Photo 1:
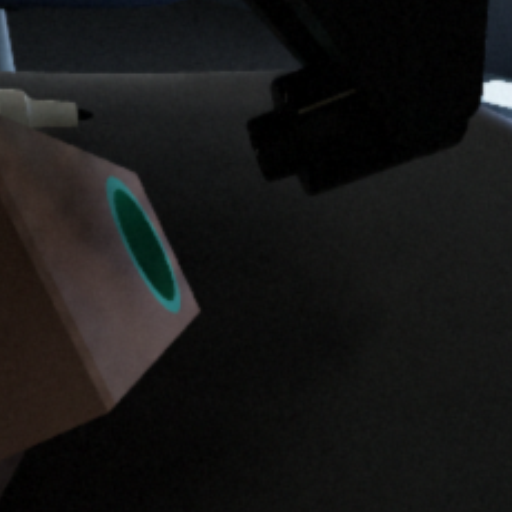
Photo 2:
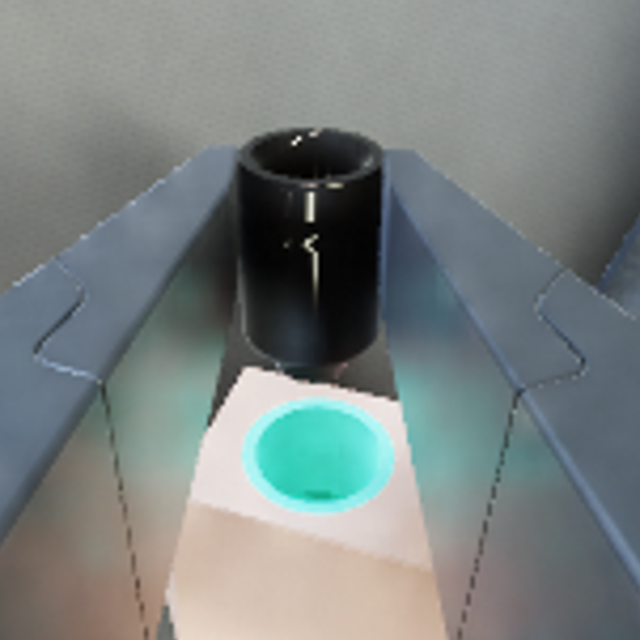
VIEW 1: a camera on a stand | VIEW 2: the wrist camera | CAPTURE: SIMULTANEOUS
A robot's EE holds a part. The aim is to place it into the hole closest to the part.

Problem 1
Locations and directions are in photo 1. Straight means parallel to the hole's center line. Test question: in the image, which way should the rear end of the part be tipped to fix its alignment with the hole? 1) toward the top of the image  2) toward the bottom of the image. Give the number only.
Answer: 1
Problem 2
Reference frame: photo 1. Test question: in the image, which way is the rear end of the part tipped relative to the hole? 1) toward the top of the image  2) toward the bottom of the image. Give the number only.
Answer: 2
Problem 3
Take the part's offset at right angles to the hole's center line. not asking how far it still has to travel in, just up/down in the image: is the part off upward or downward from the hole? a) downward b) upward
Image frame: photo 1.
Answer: b
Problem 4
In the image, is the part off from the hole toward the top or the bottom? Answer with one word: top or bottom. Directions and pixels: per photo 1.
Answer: top
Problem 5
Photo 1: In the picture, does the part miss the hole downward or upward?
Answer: It misses upward in the picture.
